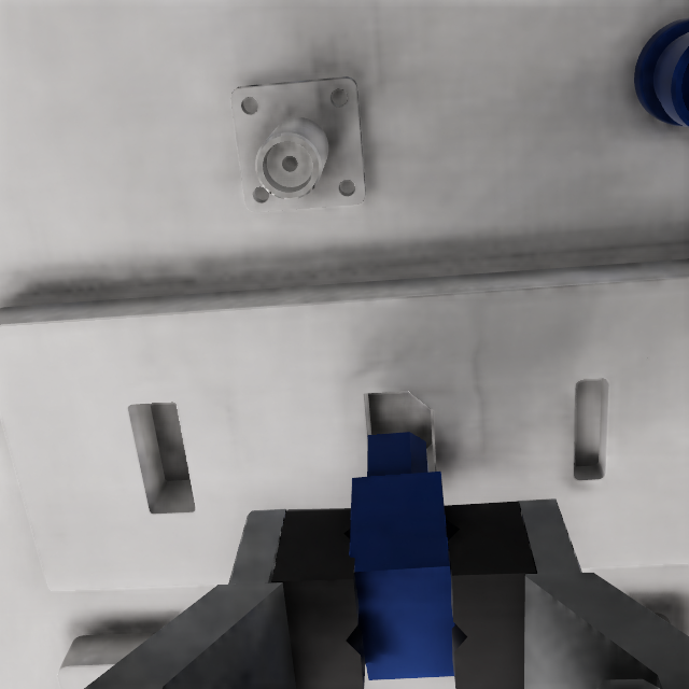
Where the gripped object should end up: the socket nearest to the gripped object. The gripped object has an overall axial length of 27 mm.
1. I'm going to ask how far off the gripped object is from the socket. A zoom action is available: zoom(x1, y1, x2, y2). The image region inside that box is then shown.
zoom(250, 320, 610, 680)
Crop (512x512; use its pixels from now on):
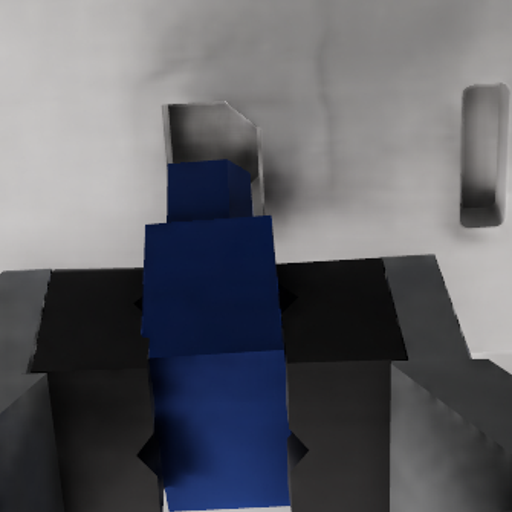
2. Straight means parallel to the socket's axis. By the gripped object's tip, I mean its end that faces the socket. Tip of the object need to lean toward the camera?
No
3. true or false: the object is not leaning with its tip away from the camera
true
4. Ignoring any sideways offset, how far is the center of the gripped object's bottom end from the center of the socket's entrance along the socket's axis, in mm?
4.7 mm
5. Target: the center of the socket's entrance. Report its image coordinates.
(215, 180)
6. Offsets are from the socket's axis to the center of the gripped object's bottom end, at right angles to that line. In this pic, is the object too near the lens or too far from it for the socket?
Too far
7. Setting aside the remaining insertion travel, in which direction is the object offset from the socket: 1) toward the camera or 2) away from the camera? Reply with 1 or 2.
2
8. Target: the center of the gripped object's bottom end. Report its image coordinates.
(215, 220)
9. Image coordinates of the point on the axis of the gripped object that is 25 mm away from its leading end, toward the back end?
(222, 419)
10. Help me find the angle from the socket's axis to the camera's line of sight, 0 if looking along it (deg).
30°
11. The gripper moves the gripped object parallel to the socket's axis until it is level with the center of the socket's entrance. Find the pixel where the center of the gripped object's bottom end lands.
(214, 197)
